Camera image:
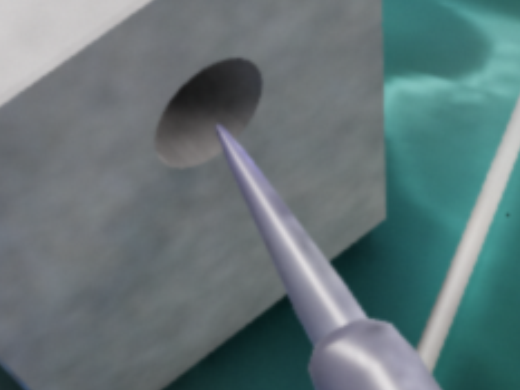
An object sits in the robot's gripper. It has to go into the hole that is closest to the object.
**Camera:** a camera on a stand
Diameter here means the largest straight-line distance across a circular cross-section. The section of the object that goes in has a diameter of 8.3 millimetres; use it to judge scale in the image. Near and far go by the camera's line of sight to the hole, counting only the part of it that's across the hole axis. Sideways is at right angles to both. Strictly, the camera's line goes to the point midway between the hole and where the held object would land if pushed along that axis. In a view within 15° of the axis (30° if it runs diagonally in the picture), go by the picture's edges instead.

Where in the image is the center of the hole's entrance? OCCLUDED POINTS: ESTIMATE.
(209, 115)
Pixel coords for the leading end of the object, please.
(217, 126)
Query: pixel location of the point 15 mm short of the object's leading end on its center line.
(303, 269)
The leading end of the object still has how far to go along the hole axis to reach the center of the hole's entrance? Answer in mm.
1.3 mm
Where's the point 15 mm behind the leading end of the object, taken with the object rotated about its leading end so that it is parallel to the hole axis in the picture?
(334, 237)
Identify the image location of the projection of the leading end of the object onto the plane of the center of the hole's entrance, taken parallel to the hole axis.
(208, 117)
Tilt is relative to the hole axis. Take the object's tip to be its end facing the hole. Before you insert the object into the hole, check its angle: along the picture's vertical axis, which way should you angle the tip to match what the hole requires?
Down
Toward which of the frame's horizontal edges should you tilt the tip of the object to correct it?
Toward the bottom edge
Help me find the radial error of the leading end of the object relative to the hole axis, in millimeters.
0.2 mm
